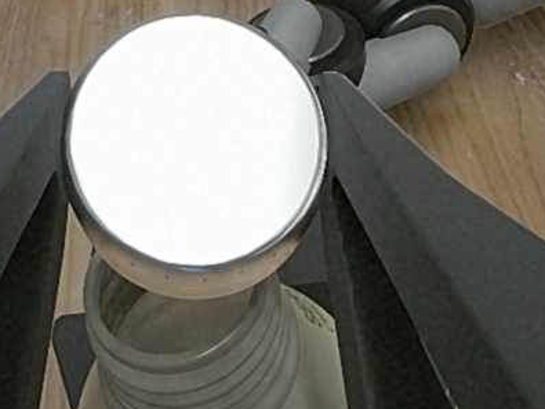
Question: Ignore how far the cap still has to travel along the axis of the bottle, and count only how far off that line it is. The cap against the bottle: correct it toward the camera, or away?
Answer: away
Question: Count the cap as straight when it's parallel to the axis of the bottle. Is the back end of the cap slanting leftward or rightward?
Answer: It slants rightward.
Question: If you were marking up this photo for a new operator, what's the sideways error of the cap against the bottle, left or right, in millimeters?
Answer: Right, 8.5 mm
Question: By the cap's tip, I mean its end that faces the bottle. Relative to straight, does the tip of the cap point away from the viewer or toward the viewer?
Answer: away
